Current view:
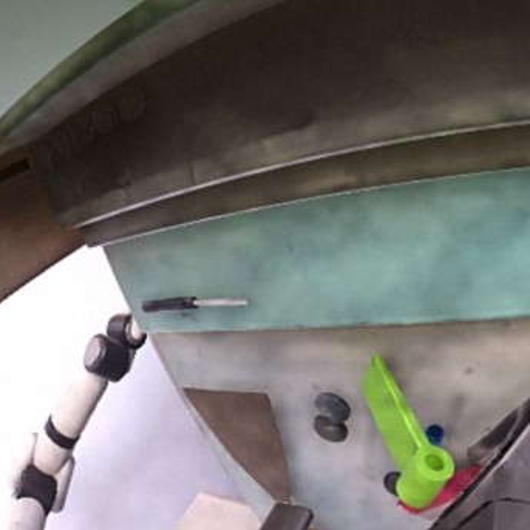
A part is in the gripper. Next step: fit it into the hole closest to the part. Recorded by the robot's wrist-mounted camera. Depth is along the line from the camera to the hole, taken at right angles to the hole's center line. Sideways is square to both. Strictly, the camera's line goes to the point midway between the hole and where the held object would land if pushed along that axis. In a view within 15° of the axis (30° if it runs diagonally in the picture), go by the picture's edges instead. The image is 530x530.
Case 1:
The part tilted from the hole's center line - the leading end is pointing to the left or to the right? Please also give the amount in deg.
Left, 11.4°

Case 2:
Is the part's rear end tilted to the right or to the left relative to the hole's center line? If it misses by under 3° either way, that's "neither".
Right

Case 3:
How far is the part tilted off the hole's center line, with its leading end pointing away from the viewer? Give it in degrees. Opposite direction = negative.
3.8

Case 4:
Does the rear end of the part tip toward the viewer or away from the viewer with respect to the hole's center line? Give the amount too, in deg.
Toward, 3.8°

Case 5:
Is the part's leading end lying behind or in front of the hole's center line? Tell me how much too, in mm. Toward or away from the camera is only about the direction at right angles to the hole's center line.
In front, 2.6 mm

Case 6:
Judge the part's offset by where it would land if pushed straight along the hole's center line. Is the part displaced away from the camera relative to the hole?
No
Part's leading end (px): [474, 454]
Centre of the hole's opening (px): [434, 462]
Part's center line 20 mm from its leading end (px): [505, 432]
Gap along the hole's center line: 21.2 mm
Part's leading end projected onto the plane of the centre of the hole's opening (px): [453, 481]
